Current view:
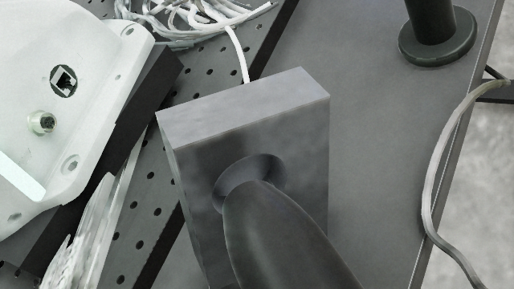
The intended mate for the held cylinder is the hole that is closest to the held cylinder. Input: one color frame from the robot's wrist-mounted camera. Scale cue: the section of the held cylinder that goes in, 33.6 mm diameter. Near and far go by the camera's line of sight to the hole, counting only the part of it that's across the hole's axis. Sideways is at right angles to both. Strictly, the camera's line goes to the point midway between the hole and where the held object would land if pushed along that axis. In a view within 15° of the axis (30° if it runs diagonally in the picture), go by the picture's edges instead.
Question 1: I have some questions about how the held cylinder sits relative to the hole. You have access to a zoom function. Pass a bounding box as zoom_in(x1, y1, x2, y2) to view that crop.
zoom_in(100, 49, 340, 289)
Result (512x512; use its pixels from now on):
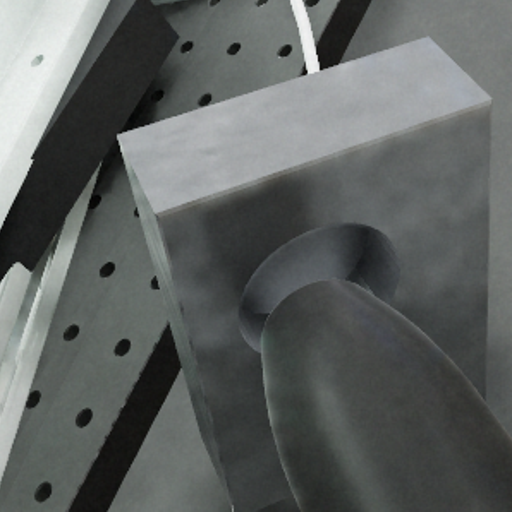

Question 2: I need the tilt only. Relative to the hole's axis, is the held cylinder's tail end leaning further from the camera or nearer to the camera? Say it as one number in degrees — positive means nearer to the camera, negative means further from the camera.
+3

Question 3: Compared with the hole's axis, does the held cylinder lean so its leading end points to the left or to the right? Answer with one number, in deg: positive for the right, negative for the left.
+1

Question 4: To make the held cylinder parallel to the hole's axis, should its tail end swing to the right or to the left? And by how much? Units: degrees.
Right, 1 deg

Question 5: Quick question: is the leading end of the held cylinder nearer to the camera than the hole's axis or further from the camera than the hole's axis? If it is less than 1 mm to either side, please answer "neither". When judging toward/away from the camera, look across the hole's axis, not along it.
Nearer

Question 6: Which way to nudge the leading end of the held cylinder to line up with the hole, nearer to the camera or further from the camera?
Further
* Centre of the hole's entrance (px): [321, 294]
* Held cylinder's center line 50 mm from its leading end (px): [419, 503]
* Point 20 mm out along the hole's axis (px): [359, 355]
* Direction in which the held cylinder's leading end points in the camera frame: [-0.38, -0.55, 0.75]

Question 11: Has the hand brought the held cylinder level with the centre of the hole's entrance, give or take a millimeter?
No
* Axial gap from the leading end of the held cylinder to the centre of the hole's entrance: 10.3 mm
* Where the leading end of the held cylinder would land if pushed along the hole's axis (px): [296, 291]
